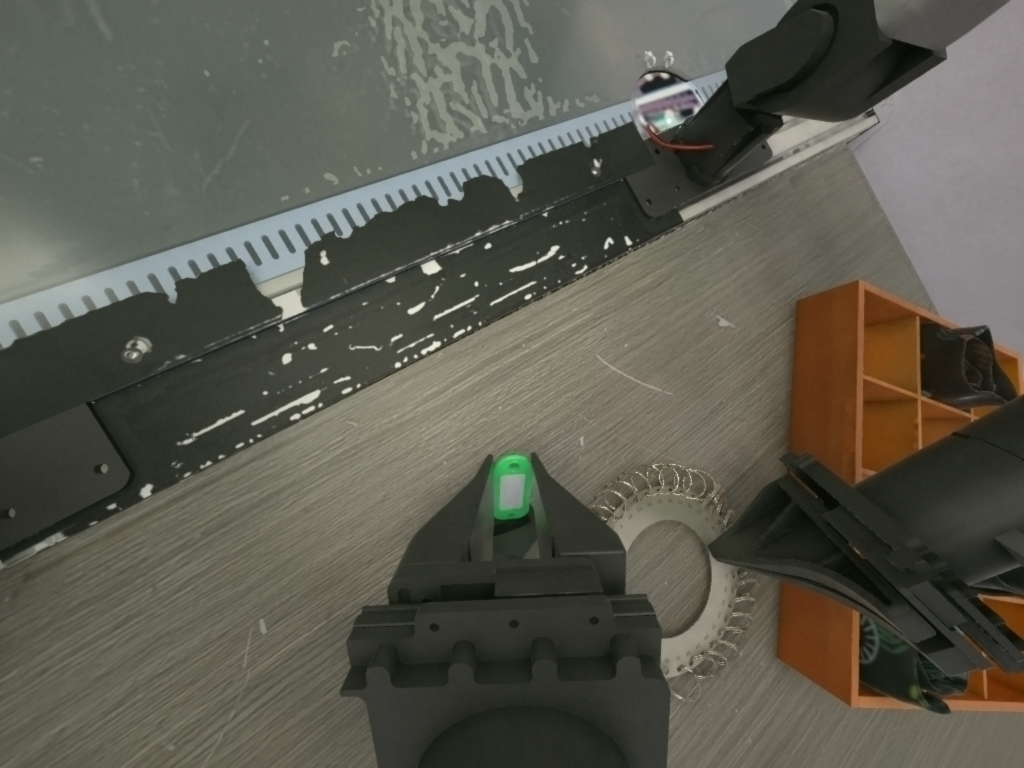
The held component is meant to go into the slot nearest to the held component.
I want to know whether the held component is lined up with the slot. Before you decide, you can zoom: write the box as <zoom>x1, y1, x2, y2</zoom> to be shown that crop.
<zoom>440, 440, 580, 580</zoom>
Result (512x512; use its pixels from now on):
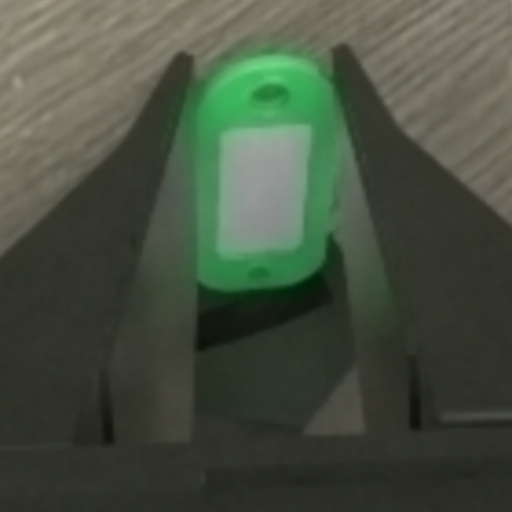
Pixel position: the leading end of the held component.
(256, 284)
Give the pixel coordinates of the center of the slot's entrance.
(254, 313)
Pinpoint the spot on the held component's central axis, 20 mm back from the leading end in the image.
(262, 201)
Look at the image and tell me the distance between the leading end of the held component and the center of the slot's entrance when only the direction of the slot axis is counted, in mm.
3.5
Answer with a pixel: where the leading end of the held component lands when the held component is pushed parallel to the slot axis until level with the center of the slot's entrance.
(257, 298)
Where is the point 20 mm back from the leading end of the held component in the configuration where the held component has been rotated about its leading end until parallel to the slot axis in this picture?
(250, 201)
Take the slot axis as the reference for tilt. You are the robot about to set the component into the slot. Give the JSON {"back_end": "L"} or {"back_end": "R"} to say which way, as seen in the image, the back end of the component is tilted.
{"back_end": "R"}
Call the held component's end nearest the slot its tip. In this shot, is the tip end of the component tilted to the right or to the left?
It's tilted to the left.
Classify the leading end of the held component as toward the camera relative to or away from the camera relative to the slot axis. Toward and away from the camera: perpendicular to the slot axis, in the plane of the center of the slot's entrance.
Away
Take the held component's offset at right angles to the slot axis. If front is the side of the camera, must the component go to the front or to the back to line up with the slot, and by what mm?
To the front, 2.9 mm.
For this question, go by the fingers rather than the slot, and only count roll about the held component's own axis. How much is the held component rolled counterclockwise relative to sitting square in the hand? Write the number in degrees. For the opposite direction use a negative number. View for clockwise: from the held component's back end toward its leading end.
7
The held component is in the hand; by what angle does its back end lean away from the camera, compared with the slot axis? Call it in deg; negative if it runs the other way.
0
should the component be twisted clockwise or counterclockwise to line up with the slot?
counterclockwise
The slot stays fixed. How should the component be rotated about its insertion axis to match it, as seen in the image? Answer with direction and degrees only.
counterclockwise 12 degrees
